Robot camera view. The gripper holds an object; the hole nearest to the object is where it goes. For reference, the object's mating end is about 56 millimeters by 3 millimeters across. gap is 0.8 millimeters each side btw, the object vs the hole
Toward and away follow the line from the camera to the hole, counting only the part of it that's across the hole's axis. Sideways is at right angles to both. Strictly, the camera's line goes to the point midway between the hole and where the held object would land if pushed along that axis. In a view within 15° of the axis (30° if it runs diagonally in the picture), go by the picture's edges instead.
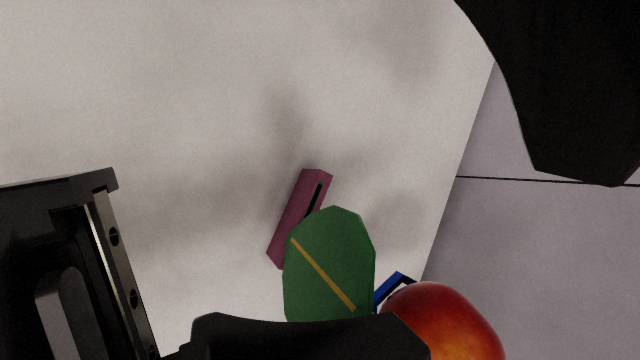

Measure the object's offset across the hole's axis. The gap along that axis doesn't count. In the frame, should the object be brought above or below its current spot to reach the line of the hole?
Above
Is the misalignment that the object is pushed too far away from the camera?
No
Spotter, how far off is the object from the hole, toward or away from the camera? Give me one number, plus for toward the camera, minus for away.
+6.1 mm
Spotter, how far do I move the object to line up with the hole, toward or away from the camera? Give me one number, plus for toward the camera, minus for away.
-6.1 mm
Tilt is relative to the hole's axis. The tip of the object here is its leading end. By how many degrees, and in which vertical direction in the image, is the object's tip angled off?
5° up
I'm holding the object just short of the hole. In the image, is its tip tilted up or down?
Up
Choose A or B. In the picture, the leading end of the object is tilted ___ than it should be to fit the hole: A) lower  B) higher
B
